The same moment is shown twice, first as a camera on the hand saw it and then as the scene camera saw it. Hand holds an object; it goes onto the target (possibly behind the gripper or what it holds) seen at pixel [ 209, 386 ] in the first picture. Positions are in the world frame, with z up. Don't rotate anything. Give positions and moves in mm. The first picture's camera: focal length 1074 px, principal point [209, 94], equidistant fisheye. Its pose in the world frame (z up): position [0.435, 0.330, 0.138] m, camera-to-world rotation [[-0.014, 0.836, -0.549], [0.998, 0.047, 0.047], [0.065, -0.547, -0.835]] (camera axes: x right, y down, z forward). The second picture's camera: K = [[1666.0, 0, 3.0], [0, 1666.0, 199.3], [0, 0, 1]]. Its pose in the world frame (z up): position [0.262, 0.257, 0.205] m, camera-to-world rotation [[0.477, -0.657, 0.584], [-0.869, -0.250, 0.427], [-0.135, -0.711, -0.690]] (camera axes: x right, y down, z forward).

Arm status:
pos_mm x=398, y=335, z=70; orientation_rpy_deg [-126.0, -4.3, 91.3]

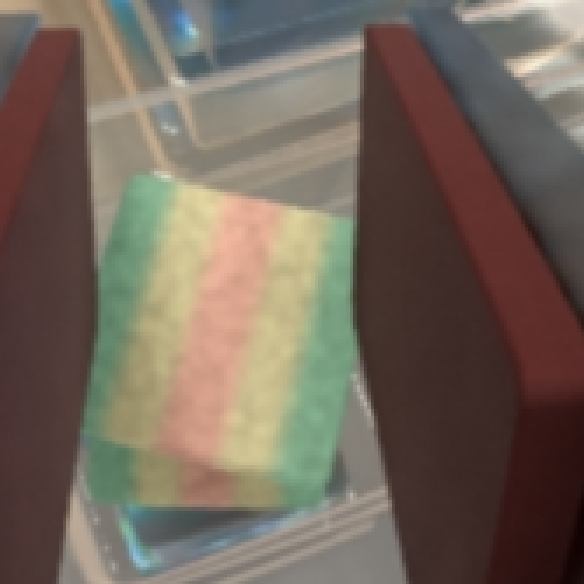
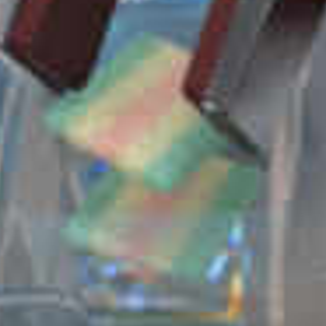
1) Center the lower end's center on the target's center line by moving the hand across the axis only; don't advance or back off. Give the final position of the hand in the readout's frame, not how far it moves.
x=398, y=335, z=70
